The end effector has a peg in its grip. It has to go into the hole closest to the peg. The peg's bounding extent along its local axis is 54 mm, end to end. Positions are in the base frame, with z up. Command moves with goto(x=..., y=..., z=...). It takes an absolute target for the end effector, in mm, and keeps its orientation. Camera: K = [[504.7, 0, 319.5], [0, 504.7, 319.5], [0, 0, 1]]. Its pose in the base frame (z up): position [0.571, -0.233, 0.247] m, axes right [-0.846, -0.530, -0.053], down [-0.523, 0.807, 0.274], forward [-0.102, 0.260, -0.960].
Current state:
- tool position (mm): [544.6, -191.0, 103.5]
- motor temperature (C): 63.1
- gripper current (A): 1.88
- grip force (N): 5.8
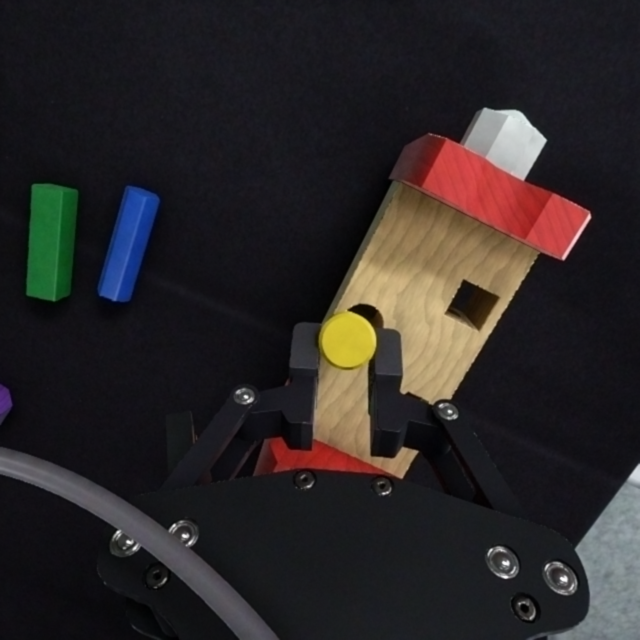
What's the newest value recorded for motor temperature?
63.1 C
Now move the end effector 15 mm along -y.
goto(x=544.6, y=-206.0, z=103.5)
